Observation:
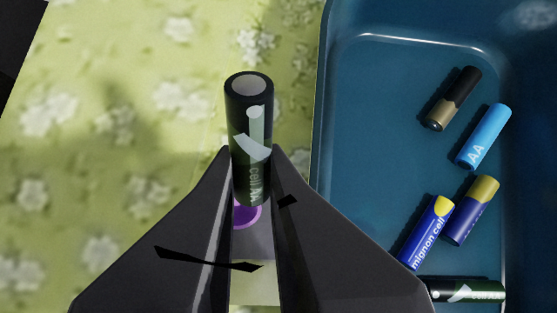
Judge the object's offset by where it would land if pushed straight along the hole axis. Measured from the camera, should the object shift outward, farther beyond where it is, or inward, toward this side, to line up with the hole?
Outward
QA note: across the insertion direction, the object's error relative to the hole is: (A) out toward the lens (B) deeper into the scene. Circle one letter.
A
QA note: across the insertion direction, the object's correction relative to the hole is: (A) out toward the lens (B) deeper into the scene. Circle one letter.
B
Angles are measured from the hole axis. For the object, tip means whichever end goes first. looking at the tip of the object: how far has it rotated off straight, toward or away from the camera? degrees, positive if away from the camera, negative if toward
+4°
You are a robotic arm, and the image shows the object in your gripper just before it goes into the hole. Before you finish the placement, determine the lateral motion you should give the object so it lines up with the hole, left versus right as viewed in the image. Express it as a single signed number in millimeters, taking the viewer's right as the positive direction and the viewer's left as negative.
-6.0 mm
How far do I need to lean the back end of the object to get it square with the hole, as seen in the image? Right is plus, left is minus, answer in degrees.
-2°
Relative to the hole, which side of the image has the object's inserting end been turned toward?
Left
